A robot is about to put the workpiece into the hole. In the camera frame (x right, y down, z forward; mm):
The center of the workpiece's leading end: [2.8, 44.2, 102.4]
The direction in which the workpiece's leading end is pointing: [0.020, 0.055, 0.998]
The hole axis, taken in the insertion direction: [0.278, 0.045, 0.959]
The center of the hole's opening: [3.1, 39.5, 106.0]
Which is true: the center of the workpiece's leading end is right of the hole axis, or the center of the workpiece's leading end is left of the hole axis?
Right
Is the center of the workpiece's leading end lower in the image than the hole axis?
Yes
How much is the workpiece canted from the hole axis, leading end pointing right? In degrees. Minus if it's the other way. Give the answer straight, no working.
-15
